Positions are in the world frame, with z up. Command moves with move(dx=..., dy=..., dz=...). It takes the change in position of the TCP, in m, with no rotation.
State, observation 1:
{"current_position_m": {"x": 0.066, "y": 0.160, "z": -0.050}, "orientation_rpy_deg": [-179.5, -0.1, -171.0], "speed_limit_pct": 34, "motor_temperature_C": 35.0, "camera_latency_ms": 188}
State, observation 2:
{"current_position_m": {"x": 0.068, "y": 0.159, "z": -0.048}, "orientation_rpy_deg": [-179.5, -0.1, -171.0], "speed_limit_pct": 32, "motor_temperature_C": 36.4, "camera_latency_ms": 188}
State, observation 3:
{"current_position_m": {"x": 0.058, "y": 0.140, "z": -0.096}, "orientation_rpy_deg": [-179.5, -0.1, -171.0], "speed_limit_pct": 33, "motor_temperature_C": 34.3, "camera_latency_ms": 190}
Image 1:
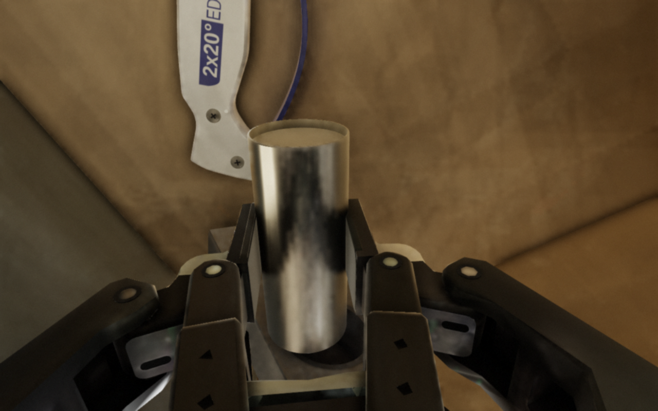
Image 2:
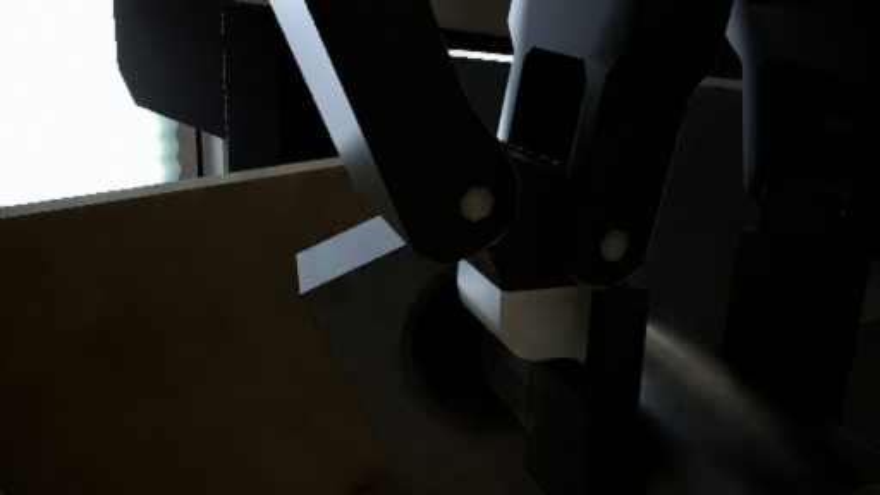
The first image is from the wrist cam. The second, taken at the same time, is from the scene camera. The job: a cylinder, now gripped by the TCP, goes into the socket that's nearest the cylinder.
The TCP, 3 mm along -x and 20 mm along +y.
move(dx=-0.003, dy=0.020, dz=0.000)

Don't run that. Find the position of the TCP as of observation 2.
{"x": 0.068, "y": 0.159, "z": -0.048}

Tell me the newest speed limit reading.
33%
